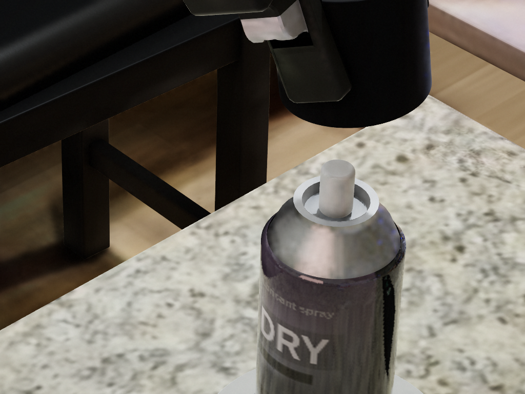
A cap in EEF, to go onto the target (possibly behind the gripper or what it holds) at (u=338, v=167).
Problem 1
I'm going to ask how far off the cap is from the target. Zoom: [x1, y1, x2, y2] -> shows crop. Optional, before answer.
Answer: [220, 0, 490, 270]
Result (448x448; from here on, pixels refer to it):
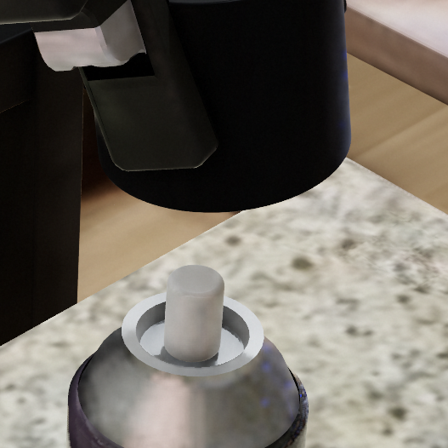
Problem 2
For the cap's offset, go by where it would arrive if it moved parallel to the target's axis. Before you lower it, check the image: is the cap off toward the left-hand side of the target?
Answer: No
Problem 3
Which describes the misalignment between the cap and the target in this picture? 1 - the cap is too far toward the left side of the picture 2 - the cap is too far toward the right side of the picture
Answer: 2
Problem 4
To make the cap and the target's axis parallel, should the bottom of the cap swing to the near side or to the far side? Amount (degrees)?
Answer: 2° to the far side
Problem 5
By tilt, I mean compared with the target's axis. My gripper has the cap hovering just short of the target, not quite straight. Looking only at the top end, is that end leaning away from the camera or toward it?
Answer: Away from the camera.
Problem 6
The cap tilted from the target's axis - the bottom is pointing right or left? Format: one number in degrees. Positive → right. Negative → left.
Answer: 7
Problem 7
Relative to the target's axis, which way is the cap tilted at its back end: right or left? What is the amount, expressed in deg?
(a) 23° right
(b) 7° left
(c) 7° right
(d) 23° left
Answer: b
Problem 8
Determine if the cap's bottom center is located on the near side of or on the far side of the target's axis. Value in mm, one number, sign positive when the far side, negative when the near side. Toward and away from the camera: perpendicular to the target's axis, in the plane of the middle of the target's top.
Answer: 3
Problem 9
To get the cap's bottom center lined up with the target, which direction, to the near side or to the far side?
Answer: near side
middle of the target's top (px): (196, 278)
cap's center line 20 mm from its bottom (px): (217, 58)
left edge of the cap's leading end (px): (98, 148)
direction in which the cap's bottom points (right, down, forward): [0.09, 0.82, 0.57]
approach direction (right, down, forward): [-0.03, 0.80, 0.60]
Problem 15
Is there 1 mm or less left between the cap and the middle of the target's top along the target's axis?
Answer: no
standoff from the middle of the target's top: 32 mm
